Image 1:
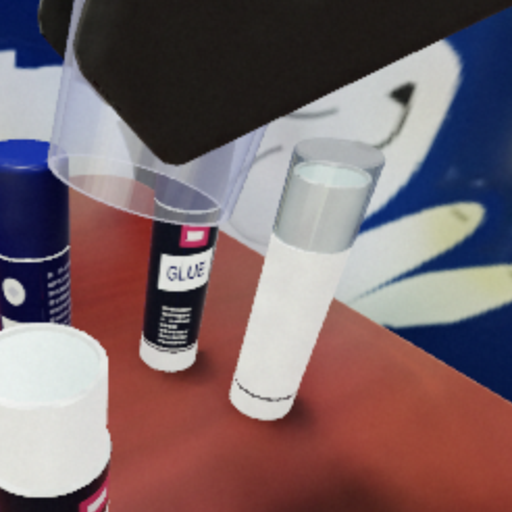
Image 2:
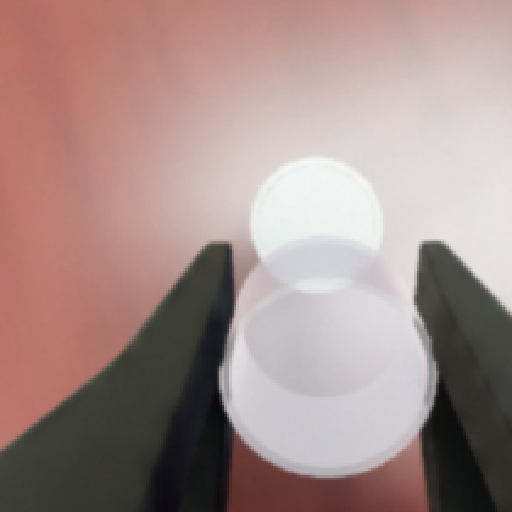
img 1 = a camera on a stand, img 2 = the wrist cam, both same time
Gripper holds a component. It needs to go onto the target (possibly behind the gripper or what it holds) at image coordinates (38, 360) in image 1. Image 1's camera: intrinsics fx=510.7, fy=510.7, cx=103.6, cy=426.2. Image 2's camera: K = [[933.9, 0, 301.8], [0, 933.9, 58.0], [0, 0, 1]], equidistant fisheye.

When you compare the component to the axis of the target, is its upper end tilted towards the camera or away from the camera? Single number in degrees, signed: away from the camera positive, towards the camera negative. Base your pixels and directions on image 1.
4.5

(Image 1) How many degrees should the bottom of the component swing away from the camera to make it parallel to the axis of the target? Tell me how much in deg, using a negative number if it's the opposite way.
4.5

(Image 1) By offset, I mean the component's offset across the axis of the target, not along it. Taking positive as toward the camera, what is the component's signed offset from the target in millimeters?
-4.5 mm

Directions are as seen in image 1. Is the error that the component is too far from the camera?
Yes

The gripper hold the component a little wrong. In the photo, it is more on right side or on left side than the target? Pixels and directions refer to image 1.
Right side

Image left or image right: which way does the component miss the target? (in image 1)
Image right

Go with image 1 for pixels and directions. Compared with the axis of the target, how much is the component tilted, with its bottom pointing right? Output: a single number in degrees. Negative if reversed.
-13.1
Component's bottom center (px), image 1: (140, 187)
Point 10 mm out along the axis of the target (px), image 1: (34, 305)
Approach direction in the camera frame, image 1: [-0.03, 0.71, 0.70]
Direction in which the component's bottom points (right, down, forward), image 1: [-0.25, 0.75, 0.62]
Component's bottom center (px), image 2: (324, 322)
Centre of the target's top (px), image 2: (316, 223)
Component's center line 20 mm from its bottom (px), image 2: (328, 369)
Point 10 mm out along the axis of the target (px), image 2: (314, 219)
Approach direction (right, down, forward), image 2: [0.03, 0.23, 0.97]
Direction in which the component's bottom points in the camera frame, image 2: [0.00, -0.01, 1.00]
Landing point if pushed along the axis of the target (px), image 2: (326, 313)
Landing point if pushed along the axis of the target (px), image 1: (128, 344)

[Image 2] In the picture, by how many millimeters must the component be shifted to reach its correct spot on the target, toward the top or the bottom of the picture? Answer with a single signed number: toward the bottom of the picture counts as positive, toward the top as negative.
-15.3 mm

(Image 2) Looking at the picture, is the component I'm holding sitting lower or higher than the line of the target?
lower

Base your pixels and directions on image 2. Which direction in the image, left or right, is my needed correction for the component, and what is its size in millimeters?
Left, 1.6 mm

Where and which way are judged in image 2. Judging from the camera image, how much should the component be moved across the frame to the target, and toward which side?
1.6 mm toward the left
